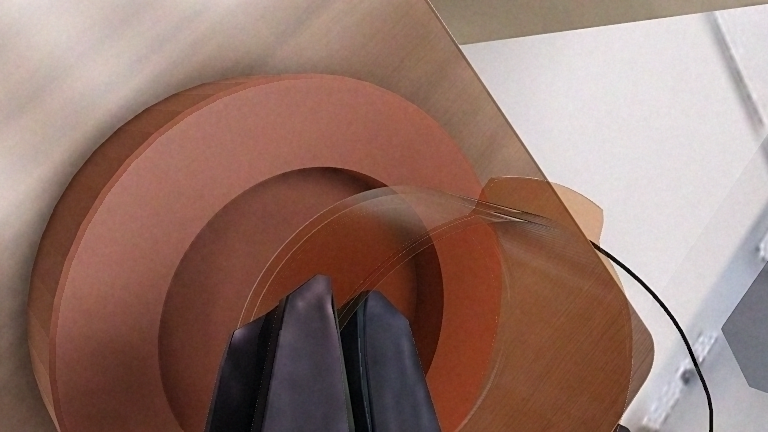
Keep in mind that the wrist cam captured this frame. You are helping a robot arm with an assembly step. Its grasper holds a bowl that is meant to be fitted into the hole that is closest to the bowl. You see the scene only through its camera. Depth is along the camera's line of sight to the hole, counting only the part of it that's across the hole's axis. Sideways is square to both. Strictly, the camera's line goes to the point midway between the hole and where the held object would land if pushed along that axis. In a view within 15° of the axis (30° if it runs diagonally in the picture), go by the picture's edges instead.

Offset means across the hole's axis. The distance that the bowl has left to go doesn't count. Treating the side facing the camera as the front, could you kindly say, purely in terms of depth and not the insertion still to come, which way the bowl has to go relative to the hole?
Toward the front
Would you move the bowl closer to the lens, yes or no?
Yes
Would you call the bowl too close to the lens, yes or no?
No
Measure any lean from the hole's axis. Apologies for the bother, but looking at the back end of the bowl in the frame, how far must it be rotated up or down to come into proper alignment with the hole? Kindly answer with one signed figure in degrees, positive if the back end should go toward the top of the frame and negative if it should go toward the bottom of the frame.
+6°
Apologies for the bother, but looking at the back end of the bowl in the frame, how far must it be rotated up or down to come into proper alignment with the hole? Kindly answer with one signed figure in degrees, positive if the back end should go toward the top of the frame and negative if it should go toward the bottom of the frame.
+6°
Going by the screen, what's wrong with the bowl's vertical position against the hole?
It's high
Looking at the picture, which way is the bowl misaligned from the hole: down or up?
Up
